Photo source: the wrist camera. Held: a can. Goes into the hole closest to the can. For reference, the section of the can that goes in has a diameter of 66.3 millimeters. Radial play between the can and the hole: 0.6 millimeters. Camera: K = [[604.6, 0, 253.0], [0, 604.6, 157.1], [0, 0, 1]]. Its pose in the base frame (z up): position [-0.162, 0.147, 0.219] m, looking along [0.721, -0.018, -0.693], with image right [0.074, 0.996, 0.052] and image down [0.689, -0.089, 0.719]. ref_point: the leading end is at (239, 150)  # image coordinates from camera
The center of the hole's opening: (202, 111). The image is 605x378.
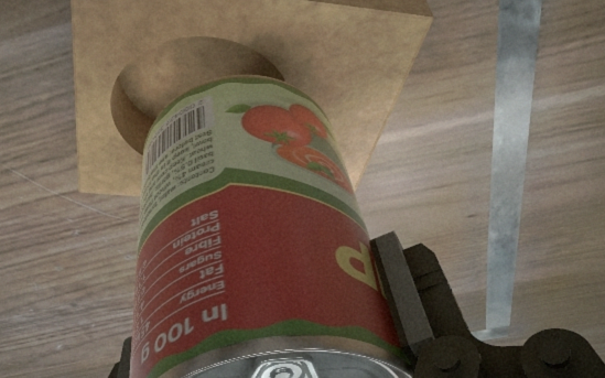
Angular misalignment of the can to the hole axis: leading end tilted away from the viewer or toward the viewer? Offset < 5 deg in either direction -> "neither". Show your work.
Leading end at (239, 150)
50 mm back along its center line: (254, 259)
If it were straight, that would be at (245, 272)
The difference has a component of 11.5 px toward the viewer
At about 1.95 px/mm, that's 11.5 / 1.95 = 5.9 mm
Its tail end leans asin(5.9 / 50) = 7° that way, so its leading end points away from the viewer
=> away
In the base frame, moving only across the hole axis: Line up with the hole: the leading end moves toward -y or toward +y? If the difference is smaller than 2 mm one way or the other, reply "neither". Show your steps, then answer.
Move to the right ≈ -13.3 mm, along [0.10, 1.00, 0.00]
Move away from the viewer ≈ 1.0 mm, along [1.00, -0.10, 0.00]
y: -13.3 × 1.0 + 1.0 × -0.1 = -13.4 mm
=> -y
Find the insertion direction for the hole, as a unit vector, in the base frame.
[0.00, 0.00, -1.00]
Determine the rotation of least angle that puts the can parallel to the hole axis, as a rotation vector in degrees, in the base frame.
[3, 6, 0]
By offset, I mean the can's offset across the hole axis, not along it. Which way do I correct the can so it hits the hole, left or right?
left
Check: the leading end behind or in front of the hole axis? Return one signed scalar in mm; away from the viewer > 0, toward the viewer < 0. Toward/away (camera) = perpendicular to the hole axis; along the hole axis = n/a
-1.0
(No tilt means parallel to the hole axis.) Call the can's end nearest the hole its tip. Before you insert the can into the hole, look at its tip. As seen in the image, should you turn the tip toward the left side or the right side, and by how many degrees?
The right side, 3 degrees
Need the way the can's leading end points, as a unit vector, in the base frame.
[0.11, -0.06, -0.99]
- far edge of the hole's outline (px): (205, 172)
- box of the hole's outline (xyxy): [110, 36, 291, 172]
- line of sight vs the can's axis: 39 deg
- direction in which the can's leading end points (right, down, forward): [-0.10, -0.63, 0.77]
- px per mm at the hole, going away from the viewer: 2.0
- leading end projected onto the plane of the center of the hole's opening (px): (237, 109)
